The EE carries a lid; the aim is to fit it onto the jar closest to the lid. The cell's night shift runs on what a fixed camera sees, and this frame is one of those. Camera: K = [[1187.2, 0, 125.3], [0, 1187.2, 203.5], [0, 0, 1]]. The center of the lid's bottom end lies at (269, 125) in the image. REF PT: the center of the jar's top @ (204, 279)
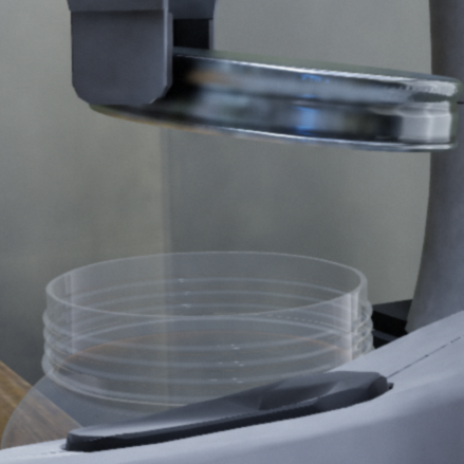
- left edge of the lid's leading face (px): (89, 106)
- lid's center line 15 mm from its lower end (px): (277, 60)
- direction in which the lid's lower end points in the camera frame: [-0.10, 0.98, 0.16]
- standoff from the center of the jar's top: 36.8 mm
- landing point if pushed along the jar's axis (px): (273, 282)
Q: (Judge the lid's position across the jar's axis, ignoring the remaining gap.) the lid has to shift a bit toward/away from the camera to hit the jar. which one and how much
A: away, 4.6 mm
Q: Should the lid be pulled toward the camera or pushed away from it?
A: pushed
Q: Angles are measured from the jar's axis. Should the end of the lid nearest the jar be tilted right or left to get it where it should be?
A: right
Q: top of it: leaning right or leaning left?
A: right
